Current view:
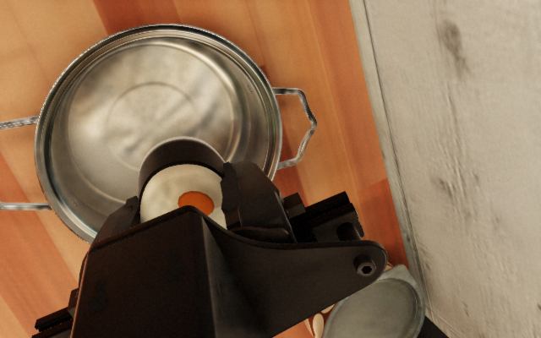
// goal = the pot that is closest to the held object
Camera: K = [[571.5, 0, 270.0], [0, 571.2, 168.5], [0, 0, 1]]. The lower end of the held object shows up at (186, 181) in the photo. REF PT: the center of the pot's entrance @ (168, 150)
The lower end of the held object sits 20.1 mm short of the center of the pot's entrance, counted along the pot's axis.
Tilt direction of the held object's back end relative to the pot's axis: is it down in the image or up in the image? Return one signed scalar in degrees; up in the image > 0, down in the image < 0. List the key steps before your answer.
Leading end at (186, 181)
10 mm back along its center line: (188, 194)
If it were straight, that would be at (193, 191)
The difference has a component of 2.5 px down in the image
At about 2.56 px/mm, that's 2.5 / 2.56 = 1.0 mm
Its back end leans asin(1.0 / 10) = 6° that way, so its leading end points up in the image
Answer: -6
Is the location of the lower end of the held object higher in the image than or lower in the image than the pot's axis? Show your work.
Leading end at (186, 181), pot at (168, 150)
Gap along the axis ≈ 20.1 mm
Pushed straight in, it lands at (174, 162)
Its miss has a component of 13.3 px down in the image
Scale that way ≈ 2.34 px/mm
Offset = 13.3 / 2.34 = 5.7 mm
Answer: lower
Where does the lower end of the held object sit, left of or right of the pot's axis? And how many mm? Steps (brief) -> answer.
Leading end at (186, 181), pot at (168, 150)
Gap along the axis ≈ 20.1 mm
Pushed straight in, it lands at (174, 162)
Its miss has a component of 5.1 px right
Scale that way ≈ 2.5 px/mm
Offset = 5.1 / 2.5 = 2.0 mm
Answer: right, 2.0 mm
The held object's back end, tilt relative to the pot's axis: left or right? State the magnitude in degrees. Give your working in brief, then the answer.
Leading end at (186, 181)
10 mm back along its center line: (188, 194)
If it were straight, that would be at (193, 191)
The difference has a component of 5.0 px left
At about 2.77 px/mm, that's 5.0 / 2.77 = 1.8 mm
Its back end leans asin(1.8 / 10) = 10° that way, so its leading end points right
Answer: left, 10°
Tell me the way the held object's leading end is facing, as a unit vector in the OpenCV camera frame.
[-0.20, -0.46, 0.87]
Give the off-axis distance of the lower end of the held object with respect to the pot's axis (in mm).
6.0 mm
